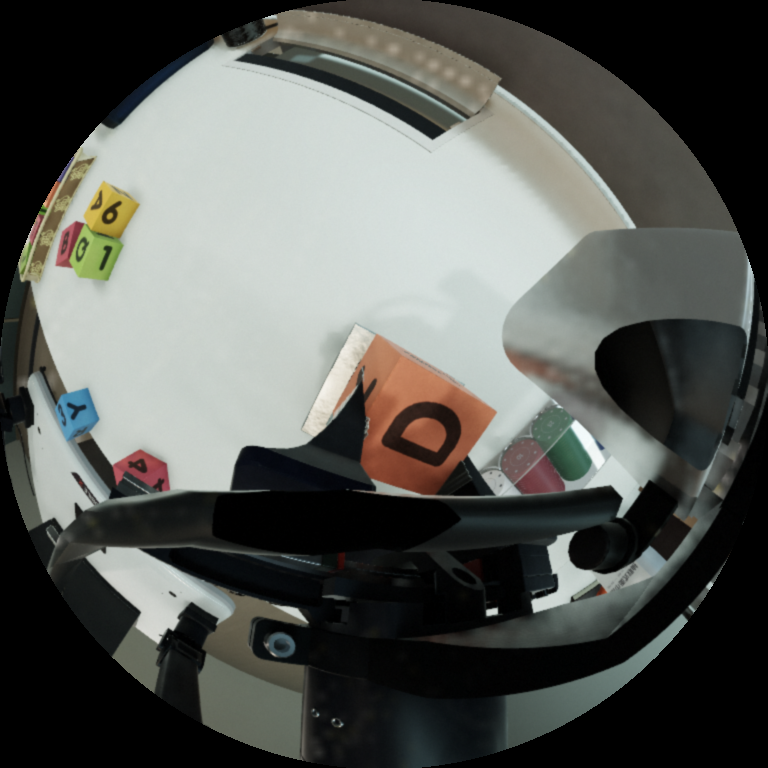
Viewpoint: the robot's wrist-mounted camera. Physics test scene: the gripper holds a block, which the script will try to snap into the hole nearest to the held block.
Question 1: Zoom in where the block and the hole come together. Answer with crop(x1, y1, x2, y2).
crop(270, 280, 520, 530)
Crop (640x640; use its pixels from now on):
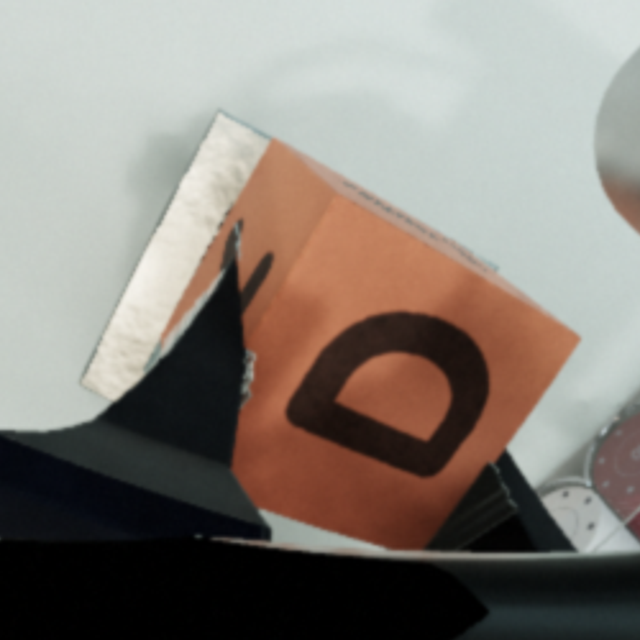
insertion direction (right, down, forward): [-0.03, -0.18, 0.98]
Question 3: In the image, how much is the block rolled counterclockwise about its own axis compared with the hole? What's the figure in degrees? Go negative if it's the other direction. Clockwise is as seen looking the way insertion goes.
-1
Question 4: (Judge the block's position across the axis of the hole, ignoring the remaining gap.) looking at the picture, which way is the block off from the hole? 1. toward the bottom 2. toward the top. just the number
2
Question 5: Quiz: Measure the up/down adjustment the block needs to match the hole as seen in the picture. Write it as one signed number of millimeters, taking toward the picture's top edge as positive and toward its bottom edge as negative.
-17 mm
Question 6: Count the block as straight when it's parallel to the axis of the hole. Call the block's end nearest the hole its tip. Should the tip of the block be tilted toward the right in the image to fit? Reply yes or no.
yes
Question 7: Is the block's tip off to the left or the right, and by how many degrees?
The left, 9°
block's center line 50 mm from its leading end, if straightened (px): [334, 361]
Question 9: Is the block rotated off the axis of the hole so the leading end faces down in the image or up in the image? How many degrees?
up, 9 degrees
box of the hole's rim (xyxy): [142, 198, 414, 458]
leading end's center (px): [314, 289]
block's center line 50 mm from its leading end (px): [386, 406]
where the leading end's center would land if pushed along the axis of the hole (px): [308, 270]
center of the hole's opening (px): [276, 335]
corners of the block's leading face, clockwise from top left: [272, 135], [459, 244], [347, 417], [159, 335]
